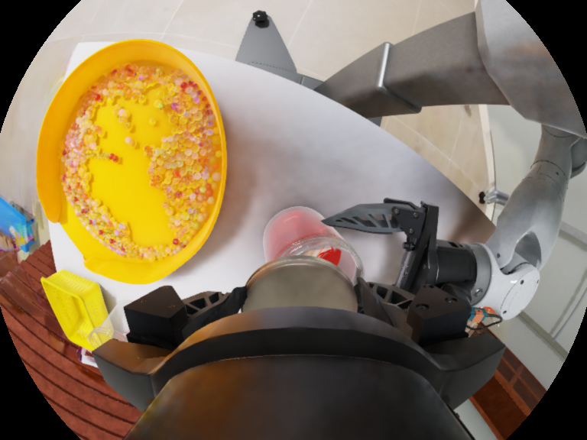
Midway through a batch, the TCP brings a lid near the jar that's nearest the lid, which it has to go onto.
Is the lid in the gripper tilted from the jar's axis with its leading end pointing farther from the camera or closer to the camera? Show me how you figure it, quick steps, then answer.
Leading end at (298, 307)
10 mm back along its center line: (298, 315)
If it were straight, that would be at (302, 316)
The difference has a component of 2.0 px closer to the camera
At about 0.92 px/mm, that's 2.0 / 0.92 = 2.2 mm
Its rear end leans asin(2.2 / 10) = 13° that way, so its leading end points farther from the camera
Answer: farther

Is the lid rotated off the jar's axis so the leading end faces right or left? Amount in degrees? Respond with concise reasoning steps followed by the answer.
Leading end at (298, 307)
10 mm back along its center line: (298, 315)
If it were straight, that would be at (302, 316)
The difference has a component of 2.2 px left
At about 1.42 px/mm, that's 2.2 / 1.42 = 1.5 mm
Its rear end leans asin(1.5 / 10) = 9° that way, so its leading end points right
Answer: right, 9°

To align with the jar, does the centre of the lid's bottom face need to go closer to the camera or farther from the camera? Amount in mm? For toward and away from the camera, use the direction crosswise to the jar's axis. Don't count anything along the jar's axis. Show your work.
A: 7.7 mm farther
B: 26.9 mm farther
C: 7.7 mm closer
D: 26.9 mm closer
Leading end at (298, 307), jar at (320, 287)
Gap along the axis ≈ 19.3 mm
Pushed straight on, it lands at (293, 291)
Its miss has a component of 6.8 px closer to the camera
Scale that way ≈ 0.88 px/mm
Offset = 6.8 / 0.88 = 7.7 mm
Answer: A
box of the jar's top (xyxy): [271, 244, 364, 321]
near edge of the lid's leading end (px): (279, 257)
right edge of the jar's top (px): (364, 268)
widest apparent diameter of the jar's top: 98 px
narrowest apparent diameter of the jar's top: 70 px
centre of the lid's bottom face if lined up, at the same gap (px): (328, 303)
